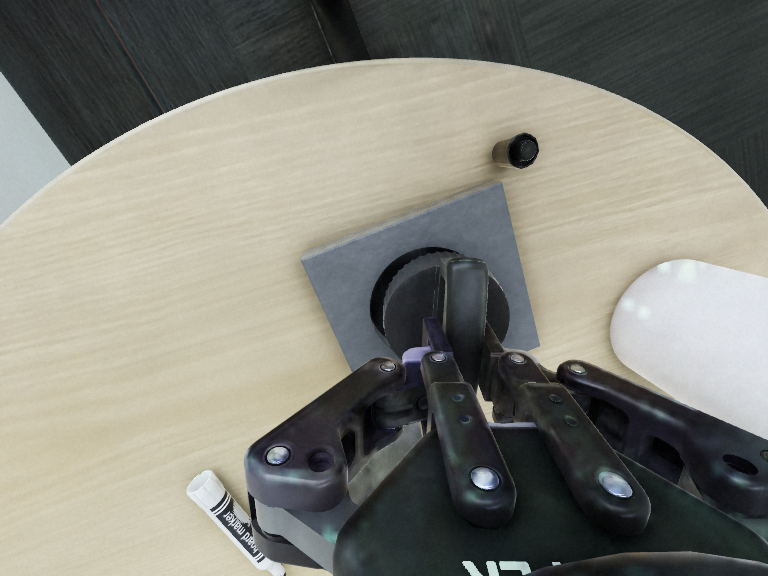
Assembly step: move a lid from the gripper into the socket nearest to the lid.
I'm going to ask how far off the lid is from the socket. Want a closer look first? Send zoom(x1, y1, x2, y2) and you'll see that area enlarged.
zoom(300, 160, 570, 430)
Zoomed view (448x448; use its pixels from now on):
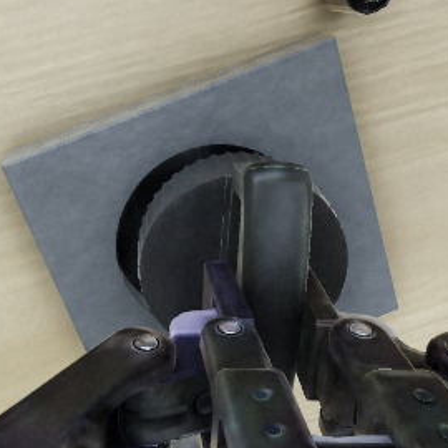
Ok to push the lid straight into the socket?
Not yet. Tilt the lid's tail end 8 degrees right and 4 degrees toward the top of the picture, pivoting on its leading end. Move the lid 5 mm left and 2 mm toward the bottom of the picture. Then push it straight in.
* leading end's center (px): (233, 243)
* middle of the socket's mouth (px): (214, 241)
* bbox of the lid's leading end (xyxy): [138, 150, 330, 325]
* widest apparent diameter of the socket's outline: 198 px
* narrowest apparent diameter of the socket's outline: 179 px
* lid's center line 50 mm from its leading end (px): (258, 319)
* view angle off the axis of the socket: 26 degrees
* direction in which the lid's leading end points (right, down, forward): [0.01, -0.38, 0.93]
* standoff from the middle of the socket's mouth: 6 mm
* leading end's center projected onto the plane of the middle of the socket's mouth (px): (229, 237)
